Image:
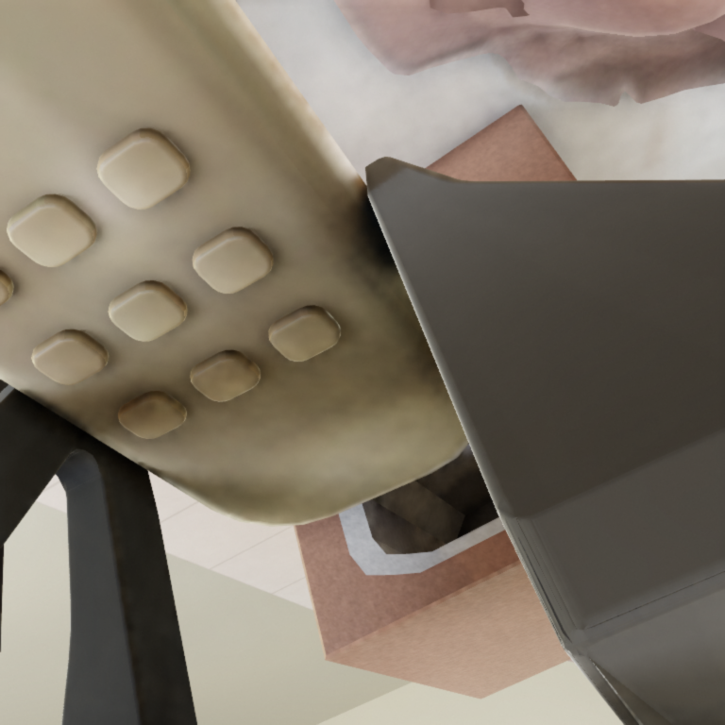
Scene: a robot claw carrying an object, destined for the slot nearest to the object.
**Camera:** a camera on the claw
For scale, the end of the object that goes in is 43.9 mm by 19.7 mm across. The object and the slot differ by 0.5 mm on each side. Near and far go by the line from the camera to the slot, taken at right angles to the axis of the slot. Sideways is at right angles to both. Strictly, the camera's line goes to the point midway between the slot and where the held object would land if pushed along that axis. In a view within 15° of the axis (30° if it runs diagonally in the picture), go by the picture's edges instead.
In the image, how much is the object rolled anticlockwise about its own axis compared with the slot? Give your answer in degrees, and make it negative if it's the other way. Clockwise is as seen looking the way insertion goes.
-5
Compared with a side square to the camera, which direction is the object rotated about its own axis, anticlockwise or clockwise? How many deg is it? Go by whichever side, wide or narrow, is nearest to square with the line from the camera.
31° clockwise
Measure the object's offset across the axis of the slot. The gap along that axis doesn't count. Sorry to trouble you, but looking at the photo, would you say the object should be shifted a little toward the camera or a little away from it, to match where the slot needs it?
toward
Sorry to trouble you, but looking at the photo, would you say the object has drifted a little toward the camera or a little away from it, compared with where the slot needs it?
away
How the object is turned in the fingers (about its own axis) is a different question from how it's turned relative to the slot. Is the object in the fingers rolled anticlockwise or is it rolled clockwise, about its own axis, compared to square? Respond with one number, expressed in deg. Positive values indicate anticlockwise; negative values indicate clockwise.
-6
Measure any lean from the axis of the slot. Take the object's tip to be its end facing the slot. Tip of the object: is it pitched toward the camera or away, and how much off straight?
Toward, 7°
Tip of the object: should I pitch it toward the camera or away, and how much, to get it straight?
Away, 7°
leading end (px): x=380, y=462
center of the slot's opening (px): x=484, y=453
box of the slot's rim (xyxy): [358, 350, 628, 554]
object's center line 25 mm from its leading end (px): x=281, y=371
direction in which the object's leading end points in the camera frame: [0.52, 0.55, 0.66]
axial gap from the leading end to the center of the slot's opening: 12 mm
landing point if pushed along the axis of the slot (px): x=417, y=487
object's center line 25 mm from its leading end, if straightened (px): x=282, y=395
